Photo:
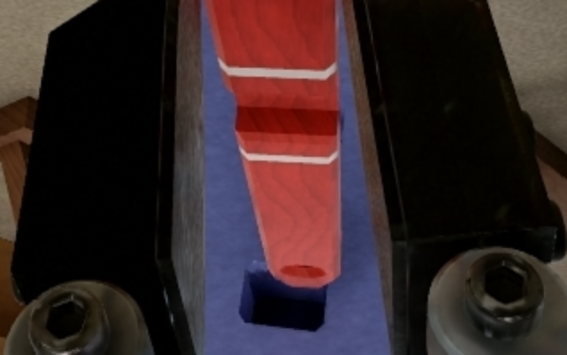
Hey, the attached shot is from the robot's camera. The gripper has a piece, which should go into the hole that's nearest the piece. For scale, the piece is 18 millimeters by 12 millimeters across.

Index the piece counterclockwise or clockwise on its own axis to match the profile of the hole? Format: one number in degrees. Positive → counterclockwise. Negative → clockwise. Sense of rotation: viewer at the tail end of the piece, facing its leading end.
-3

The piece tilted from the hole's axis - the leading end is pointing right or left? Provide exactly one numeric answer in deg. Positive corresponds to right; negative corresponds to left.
0

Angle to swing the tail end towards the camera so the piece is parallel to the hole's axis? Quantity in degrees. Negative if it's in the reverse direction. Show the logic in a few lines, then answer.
If it were straight, the piece would be seen about 19° from end-on
It's seen about 15° from end-on
Its tail end leans 19 - 15 = 4° towards the camera, so its leading end points away from the camera
Final answer: -4

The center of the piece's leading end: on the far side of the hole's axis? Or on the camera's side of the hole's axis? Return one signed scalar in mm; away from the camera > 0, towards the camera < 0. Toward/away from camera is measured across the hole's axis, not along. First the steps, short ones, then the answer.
Leading end at (306, 265), hole at (283, 295)
Gap along the axis ≈ 3.3 mm
Pushed straight in, it lands at (306, 269)
Its miss has a component of 22.4 px away from the camera
Scale that way ≈ 3.83 px/mm
Offset = 22.4 / 3.83 = 5.8 mm
Final answer: 5.8
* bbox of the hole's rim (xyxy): [237, 260, 329, 332]
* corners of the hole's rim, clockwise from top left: (246, 260), (329, 270), (322, 332), (237, 321)
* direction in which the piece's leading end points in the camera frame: [0.08, 0.54, 0.84]
